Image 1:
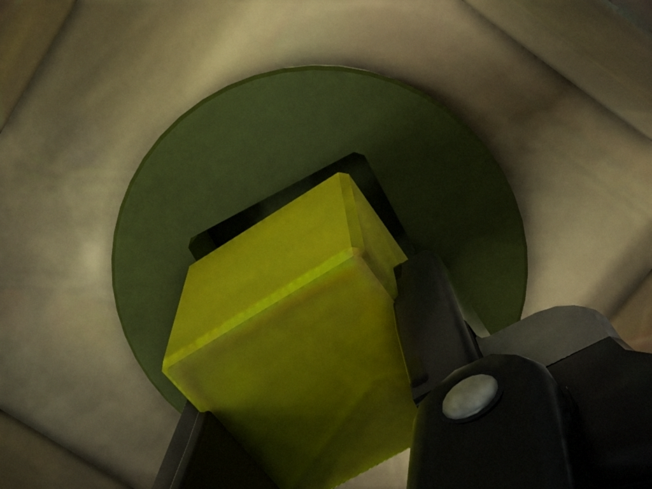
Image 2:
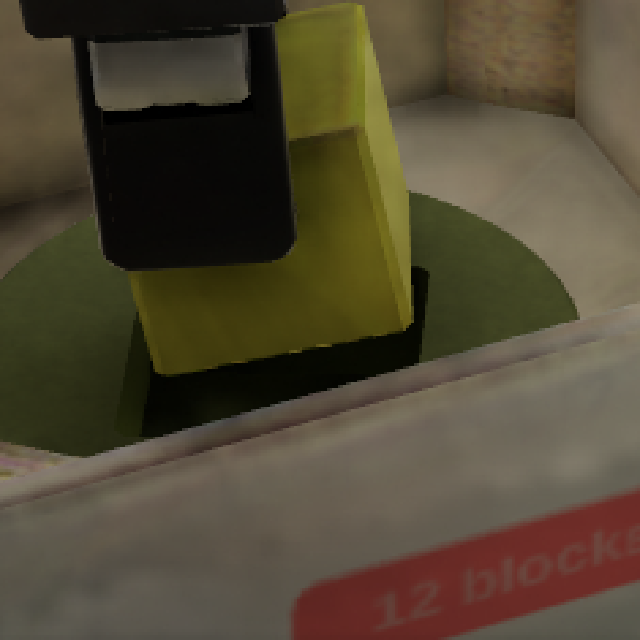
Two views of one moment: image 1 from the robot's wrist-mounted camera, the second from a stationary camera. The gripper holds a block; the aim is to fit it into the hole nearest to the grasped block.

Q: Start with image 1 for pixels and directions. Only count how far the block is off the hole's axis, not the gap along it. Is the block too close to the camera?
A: Yes.
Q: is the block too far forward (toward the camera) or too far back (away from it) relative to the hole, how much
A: too far forward, 1.6 mm
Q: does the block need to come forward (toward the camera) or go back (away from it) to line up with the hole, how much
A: back, 1.6 mm
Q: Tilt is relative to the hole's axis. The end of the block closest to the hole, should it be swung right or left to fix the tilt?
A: It should be swung right.
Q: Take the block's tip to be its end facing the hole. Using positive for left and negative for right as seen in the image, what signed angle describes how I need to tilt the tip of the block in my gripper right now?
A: -4°
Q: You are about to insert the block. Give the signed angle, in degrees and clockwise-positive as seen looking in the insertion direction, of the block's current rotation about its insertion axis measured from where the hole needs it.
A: -5°
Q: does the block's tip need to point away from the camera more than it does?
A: yes
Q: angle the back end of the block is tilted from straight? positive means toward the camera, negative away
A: -11°
